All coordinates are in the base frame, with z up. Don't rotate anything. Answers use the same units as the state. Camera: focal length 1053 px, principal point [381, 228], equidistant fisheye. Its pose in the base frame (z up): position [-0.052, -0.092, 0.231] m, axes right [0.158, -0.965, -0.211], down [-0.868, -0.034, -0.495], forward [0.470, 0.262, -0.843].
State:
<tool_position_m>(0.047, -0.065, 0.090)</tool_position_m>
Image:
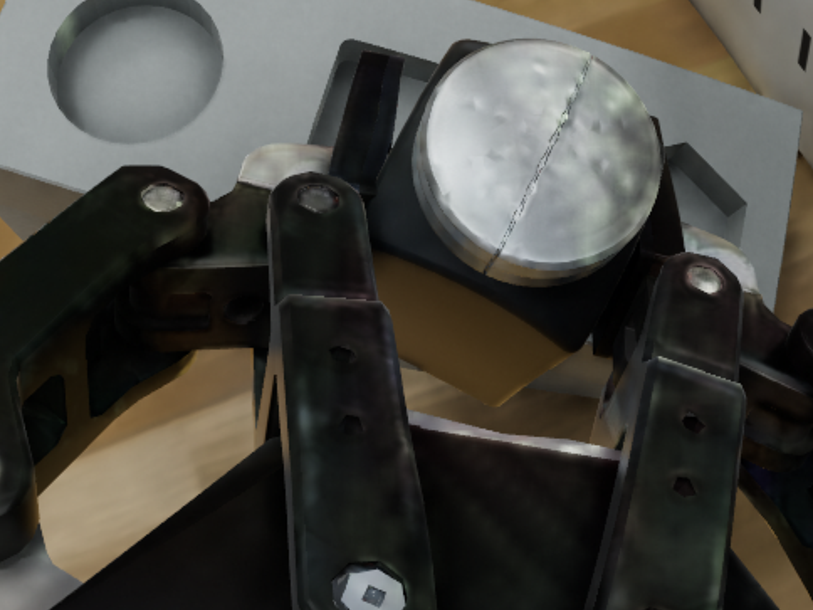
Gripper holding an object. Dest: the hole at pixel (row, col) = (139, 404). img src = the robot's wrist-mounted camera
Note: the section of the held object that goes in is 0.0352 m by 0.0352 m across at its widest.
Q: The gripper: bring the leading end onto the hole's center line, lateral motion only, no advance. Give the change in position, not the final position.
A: (0.028, 0.010, 0.010)
